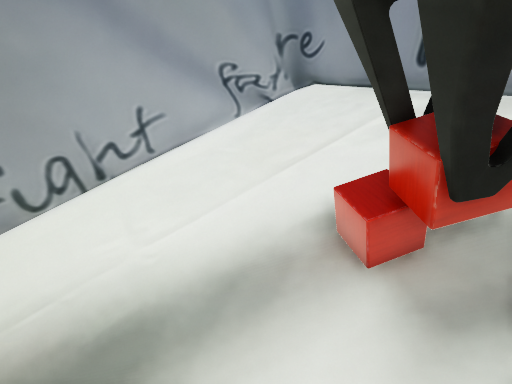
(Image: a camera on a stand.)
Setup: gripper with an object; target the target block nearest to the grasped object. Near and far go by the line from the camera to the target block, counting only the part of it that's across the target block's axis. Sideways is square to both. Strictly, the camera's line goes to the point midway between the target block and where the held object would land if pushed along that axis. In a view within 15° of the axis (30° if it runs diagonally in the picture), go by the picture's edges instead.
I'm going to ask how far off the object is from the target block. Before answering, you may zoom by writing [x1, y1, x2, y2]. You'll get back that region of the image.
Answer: [242, 90, 512, 360]
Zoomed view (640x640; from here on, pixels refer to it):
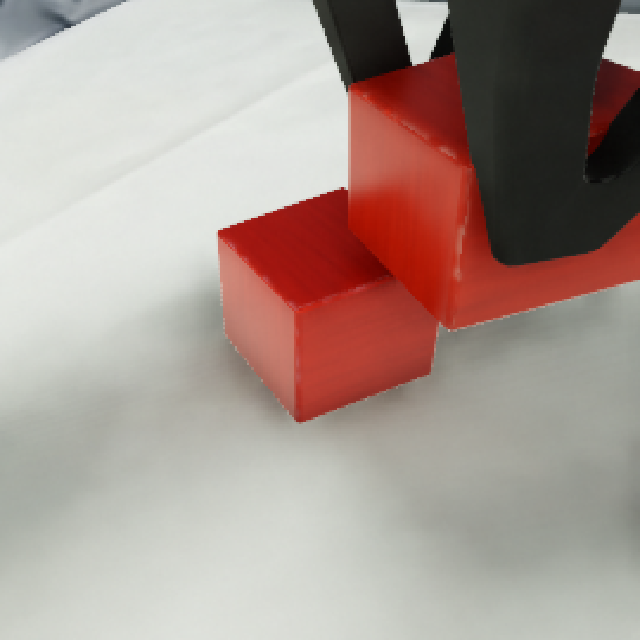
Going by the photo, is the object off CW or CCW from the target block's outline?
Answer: It's off 9° CW.
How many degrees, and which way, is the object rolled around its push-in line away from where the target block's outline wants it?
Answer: 9° clockwise.
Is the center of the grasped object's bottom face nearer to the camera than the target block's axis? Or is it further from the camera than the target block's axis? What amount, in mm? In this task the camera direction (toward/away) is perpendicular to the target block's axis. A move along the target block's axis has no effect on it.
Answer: nearer, 4 mm
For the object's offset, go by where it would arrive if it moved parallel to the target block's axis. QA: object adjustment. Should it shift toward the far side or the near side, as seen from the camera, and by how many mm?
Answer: Far side, 4 mm
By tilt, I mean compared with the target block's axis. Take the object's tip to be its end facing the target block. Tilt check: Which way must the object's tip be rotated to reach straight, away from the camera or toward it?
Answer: The tip must be rotated 2° toward the camera.
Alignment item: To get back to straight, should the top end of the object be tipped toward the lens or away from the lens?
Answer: The top end should be tipped 2° away from the lens.
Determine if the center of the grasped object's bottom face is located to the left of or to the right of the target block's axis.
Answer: right
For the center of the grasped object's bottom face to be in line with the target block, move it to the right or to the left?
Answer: left
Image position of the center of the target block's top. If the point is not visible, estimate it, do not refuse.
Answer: [323, 240]
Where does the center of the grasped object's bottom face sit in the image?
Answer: [480, 251]
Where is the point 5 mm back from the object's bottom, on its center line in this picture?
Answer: [484, 228]
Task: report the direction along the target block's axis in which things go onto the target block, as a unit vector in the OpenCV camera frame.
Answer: [0.22, 0.81, 0.54]
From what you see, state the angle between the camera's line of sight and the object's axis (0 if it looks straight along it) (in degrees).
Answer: 52°
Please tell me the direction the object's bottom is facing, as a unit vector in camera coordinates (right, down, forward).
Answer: [0.26, 0.79, 0.55]
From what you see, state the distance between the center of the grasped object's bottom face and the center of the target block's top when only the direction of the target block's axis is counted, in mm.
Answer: 3 mm
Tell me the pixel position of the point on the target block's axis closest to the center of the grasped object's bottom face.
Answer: [323, 226]
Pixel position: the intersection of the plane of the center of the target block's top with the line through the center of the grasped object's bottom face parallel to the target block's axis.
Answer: [478, 266]
